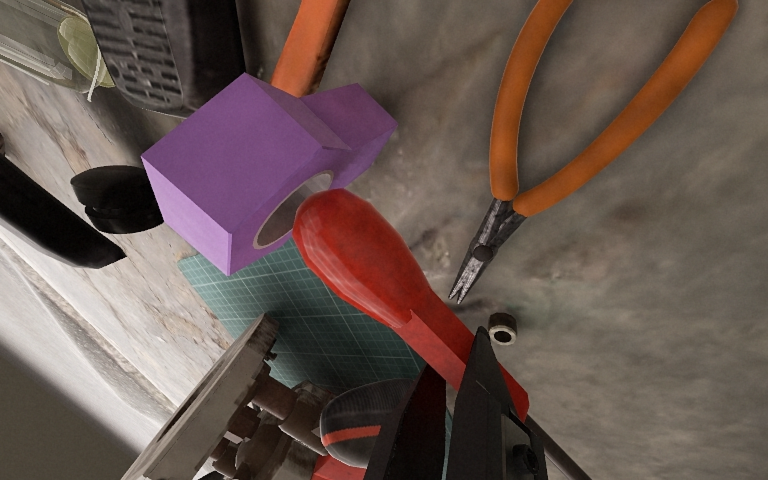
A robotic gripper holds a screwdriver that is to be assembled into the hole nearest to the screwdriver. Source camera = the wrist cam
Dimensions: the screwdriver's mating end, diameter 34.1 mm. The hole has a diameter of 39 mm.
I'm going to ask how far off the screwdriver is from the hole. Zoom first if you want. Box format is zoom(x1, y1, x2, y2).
zoom(250, 110, 530, 390)
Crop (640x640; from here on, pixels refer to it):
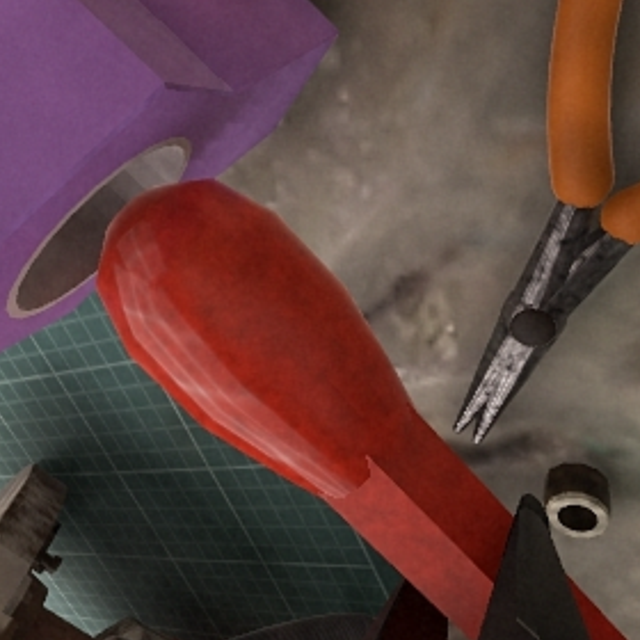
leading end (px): (137, 213)
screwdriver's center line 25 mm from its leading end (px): (237, 315)
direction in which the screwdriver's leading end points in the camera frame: [-0.70, -0.71, 0.02]
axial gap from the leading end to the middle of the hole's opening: 2.3 mm
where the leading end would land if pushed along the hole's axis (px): (127, 204)

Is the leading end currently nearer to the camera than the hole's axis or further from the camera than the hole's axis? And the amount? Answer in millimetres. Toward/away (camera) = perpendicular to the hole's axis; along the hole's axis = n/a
nearer, 2.0 mm

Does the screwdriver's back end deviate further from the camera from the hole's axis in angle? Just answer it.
no
